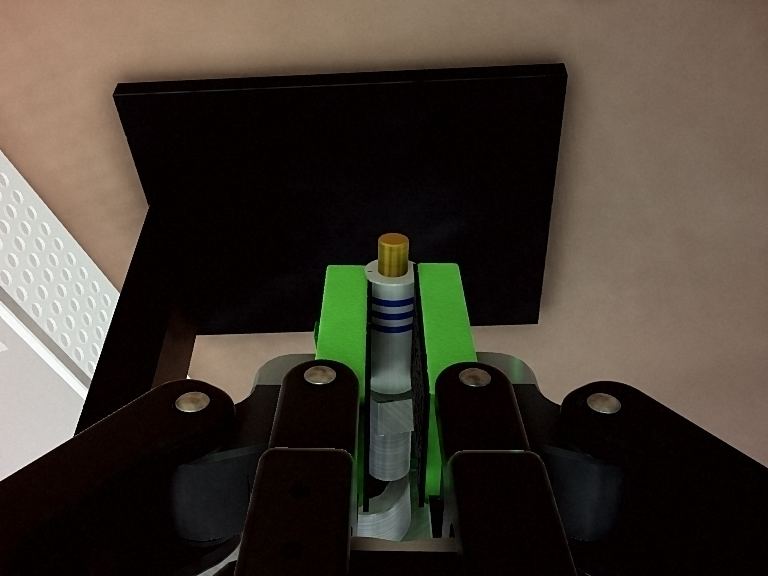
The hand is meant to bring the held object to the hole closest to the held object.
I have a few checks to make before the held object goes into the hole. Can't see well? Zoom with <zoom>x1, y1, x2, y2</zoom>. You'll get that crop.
<zoom>320, 330, 510, 520</zoom>
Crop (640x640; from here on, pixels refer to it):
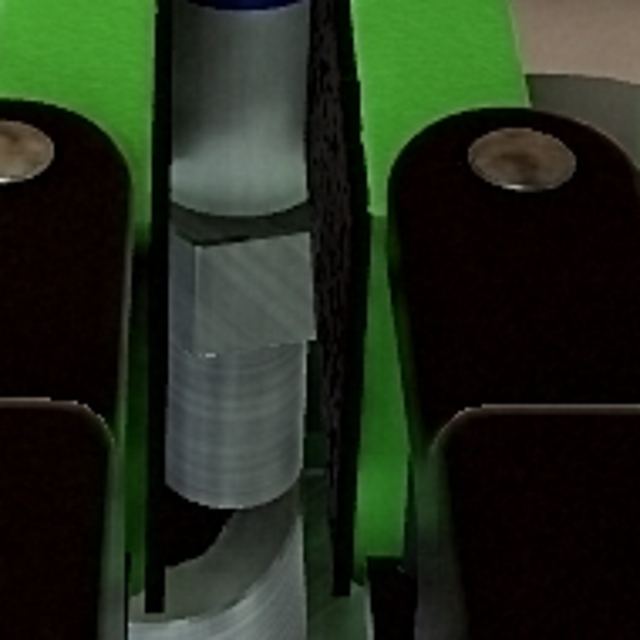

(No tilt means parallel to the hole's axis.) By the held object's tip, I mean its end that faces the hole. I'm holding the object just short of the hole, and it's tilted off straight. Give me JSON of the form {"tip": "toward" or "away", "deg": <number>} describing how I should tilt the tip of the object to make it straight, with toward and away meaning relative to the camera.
{"tip": "away", "deg": 14}

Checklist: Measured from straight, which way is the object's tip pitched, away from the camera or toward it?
The tip is pitched 14° toward the camera.

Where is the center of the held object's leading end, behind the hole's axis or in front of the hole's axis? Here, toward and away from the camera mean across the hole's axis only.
in front

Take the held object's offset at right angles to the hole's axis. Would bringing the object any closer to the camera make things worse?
Yes

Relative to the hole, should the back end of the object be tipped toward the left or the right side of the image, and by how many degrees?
Toward the left side, 5 degrees
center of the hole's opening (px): (156, 498)
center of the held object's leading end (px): (229, 462)
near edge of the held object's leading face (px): (236, 513)
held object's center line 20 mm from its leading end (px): (234, 224)
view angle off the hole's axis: 34 degrees
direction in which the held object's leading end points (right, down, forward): [-0.02, 0.88, 0.48]
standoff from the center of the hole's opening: 0.0044 m
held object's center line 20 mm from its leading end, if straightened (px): (213, 280)
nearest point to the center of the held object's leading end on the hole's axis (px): (151, 461)
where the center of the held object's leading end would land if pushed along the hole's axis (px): (232, 499)
